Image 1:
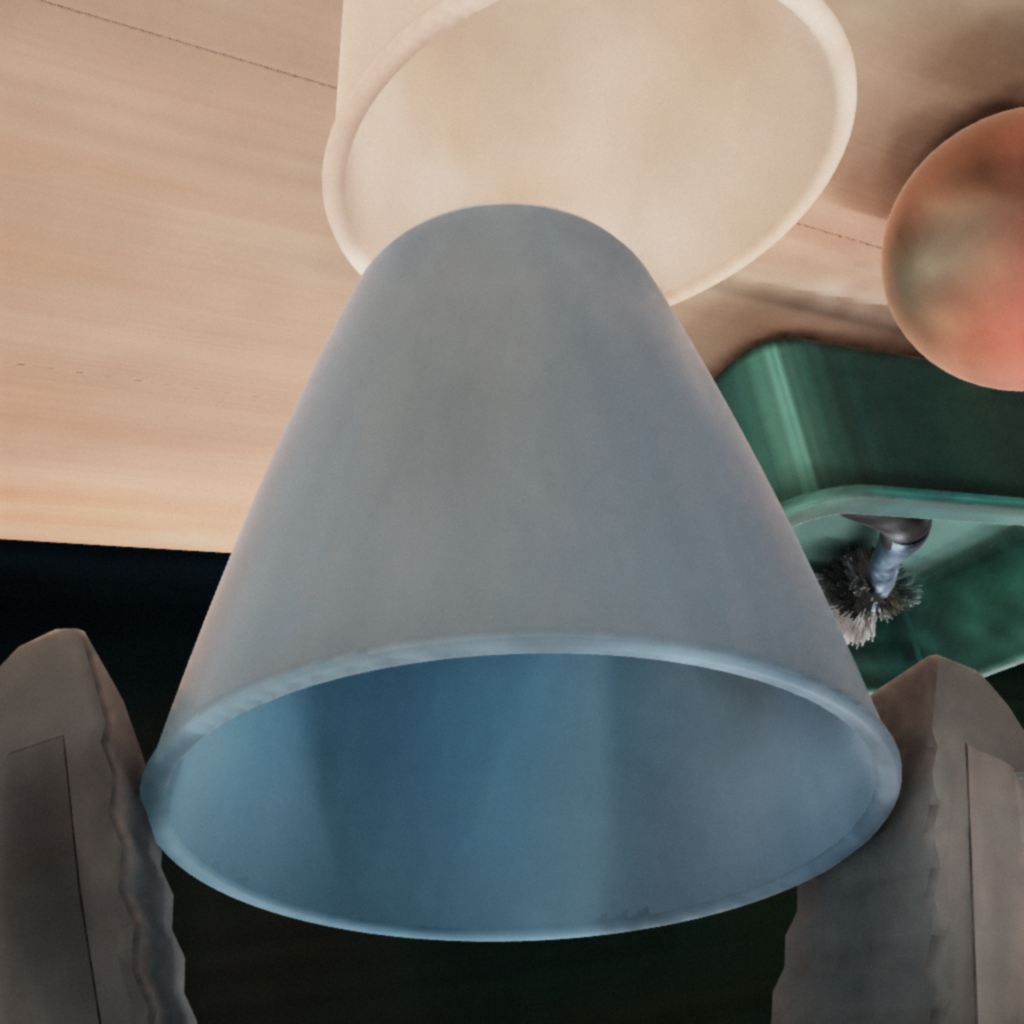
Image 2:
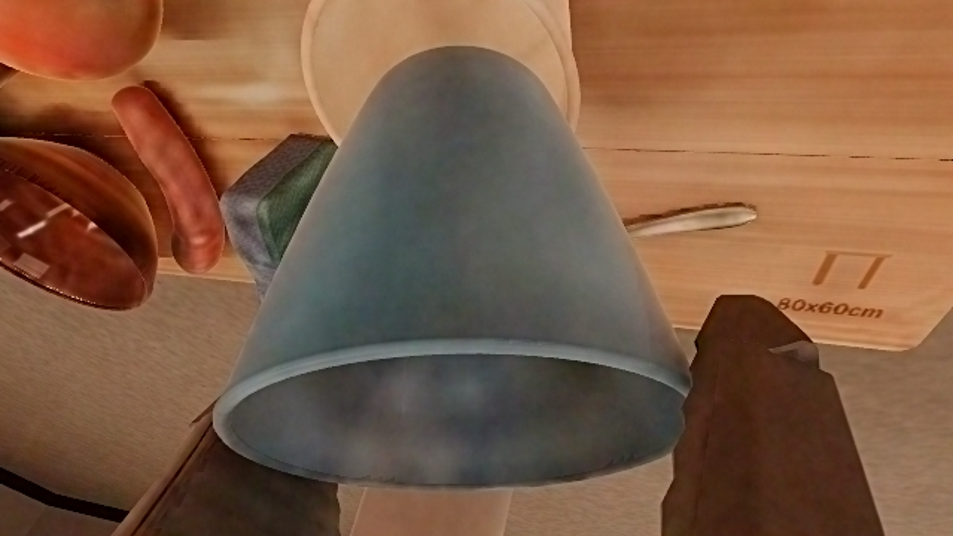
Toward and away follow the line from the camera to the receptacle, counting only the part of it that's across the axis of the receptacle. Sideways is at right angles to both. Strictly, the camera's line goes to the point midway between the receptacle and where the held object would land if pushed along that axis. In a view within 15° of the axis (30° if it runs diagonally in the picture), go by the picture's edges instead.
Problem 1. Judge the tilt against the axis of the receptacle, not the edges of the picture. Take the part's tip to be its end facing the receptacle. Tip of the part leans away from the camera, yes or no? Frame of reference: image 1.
Yes
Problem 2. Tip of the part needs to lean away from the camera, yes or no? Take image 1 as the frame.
No
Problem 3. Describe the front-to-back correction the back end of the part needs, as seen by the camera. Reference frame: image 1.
Leaning away from the camera
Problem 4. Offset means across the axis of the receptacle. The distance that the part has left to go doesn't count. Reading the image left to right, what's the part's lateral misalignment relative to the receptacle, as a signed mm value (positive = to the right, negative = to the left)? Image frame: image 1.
-18.0 mm
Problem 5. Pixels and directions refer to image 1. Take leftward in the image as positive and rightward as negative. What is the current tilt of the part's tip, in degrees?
-4.4°
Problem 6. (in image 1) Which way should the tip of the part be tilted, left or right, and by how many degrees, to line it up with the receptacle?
Left, 4.4 degrees
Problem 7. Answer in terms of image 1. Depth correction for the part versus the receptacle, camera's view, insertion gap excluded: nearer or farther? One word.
farther
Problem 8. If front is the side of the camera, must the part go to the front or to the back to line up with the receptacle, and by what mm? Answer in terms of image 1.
To the back, 3.1 mm.
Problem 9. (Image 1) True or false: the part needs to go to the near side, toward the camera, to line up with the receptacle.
False
